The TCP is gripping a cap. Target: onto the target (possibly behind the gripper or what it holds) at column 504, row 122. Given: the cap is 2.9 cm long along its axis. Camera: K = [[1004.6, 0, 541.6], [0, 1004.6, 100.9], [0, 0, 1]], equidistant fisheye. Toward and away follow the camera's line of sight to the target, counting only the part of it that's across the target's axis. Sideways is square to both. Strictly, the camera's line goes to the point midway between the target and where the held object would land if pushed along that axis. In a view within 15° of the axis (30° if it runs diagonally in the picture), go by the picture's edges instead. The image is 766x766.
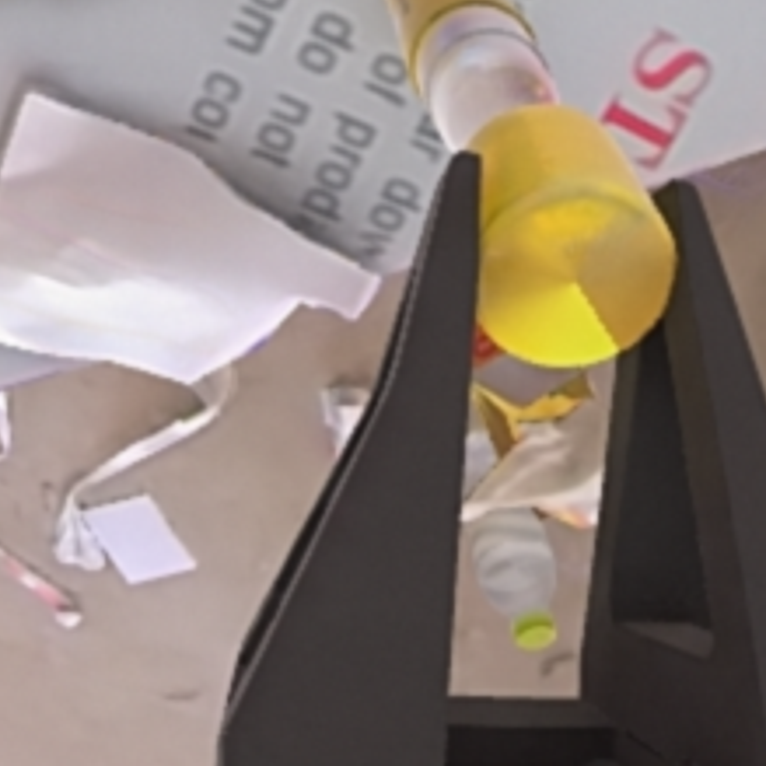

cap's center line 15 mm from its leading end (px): [557, 231]
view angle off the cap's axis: 25°
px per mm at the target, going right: 6.2
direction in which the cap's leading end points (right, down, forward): [-0.15, -0.32, 0.94]
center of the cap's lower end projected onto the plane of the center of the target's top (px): [516, 139]
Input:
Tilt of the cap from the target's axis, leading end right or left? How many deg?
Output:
3° right
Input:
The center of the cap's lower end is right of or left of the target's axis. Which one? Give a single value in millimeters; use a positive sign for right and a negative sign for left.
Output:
0.5
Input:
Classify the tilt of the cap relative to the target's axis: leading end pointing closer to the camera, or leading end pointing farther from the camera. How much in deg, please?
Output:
4° farther
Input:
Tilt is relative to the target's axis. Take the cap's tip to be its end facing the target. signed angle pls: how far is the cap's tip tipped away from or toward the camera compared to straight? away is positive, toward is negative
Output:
+4°
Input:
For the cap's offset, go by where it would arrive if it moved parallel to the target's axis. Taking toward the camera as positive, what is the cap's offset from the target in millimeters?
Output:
-3.8 mm
